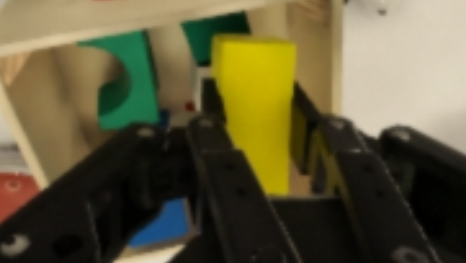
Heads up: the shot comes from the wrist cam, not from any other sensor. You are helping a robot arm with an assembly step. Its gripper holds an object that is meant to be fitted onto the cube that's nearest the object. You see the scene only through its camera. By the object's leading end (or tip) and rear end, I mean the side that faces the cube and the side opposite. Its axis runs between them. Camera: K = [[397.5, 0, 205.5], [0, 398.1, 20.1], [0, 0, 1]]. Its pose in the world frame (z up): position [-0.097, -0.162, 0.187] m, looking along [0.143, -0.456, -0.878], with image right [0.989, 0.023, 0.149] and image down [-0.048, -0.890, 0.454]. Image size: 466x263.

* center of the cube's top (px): (227, 90)
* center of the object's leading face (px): (242, 100)
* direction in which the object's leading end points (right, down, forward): [-0.06, -0.06, 1.00]
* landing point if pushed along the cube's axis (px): (235, 81)
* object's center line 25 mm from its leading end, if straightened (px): (256, 139)
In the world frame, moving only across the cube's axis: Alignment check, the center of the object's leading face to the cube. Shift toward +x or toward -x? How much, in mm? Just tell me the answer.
-x, 3.6 mm
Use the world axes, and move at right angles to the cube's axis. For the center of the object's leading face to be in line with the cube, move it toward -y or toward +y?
-y
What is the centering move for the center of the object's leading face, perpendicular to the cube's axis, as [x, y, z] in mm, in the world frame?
[-3.6, -5.1, 0.0]
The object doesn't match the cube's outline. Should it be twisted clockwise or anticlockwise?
anticlockwise
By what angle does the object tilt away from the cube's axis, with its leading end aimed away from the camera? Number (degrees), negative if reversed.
24.1
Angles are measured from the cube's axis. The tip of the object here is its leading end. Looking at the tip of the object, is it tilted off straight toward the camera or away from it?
Away
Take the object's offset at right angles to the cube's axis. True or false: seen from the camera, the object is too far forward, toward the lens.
True
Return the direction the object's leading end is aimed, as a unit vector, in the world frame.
[0.09, -0.40, -0.91]
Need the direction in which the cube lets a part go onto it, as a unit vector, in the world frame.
[0.00, 0.00, -1.00]
